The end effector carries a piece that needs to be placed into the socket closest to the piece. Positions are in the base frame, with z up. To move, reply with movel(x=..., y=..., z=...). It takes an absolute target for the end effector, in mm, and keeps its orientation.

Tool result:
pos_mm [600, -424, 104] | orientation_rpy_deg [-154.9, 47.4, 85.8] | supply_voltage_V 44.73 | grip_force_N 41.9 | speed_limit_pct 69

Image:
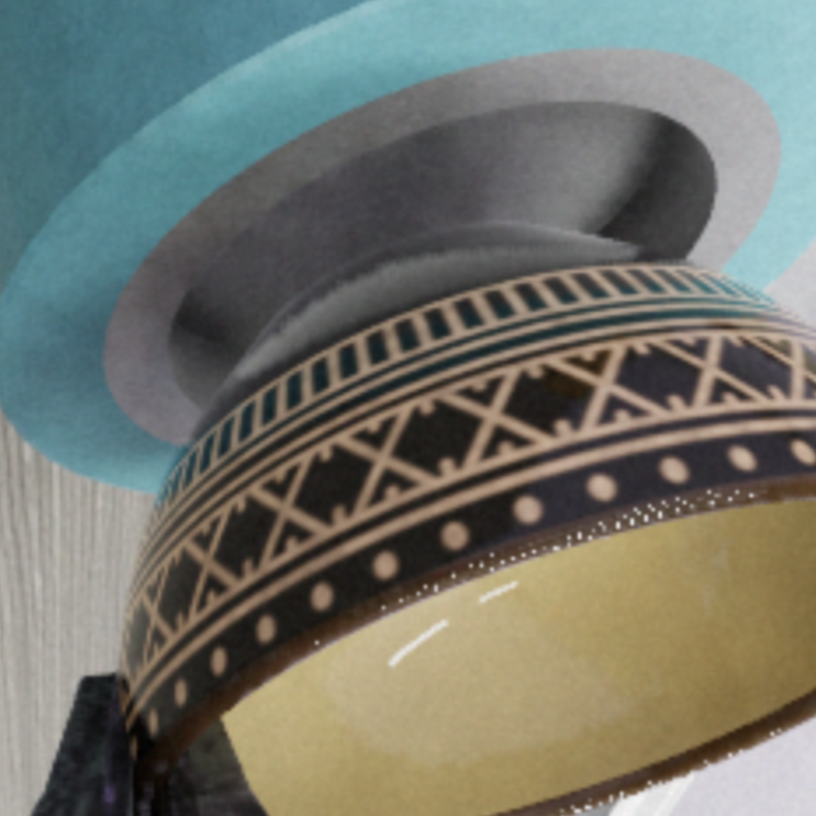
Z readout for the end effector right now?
104
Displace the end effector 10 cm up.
movel(x=600, y=-424, z=204)
